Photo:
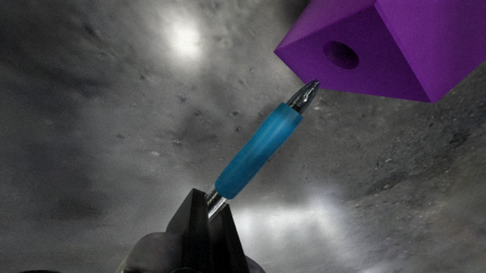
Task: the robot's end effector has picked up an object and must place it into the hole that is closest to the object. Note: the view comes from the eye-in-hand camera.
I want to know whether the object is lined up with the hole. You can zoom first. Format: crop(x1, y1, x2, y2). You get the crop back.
crop(210, 0, 440, 230)
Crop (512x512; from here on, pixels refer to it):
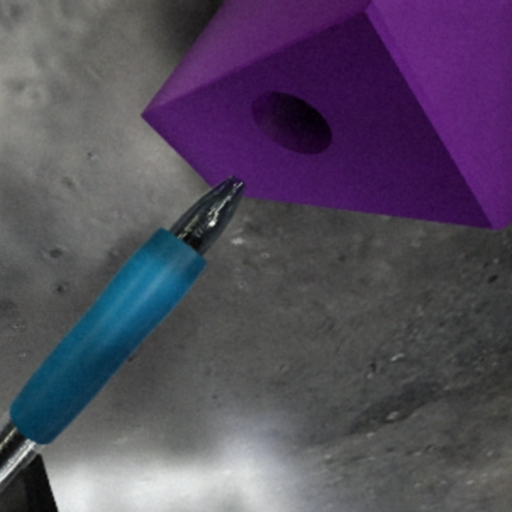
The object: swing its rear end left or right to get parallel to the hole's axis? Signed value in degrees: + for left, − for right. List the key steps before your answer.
Leading end at (238, 181)
50 mm back along its center line: (46, 406)
If it were straight, that would be at (44, 404)
The difference has a component of 2.6 px right
At about 5.35 px/mm, that's 2.6 / 5.35 = 0.5 mm
Its rear end leans asin(0.5 / 50) = 1° that way, so its leading end points left
Final answer: 1
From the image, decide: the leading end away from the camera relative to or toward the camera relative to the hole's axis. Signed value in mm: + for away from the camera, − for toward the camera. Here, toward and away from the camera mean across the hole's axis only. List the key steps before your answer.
Leading end at (238, 181), hole at (288, 124)
Gap along the axis ≈ 12.2 mm
Pushed straight in, it lands at (300, 109)
Its miss has a component of 19.2 px toward the camera
Scale that way ≈ 4.05 px/mm
Offset = 19.2 / 4.05 = 4.7 mm
Final answer: -4.7
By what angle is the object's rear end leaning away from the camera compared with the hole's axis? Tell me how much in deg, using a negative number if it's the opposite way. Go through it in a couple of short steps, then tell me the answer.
If it were straight, the object would be seen about 72° from end-on
It's seen about 72° from end-on
Its rear end leans 72 - 72 = 0°
Final answer: 0
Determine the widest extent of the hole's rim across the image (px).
89 px
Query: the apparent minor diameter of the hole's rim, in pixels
50 px
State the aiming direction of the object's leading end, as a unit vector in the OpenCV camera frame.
[0.60, -0.76, -0.23]
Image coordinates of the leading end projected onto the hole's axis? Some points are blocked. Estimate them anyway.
(232, 189)
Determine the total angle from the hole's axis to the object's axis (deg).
1°
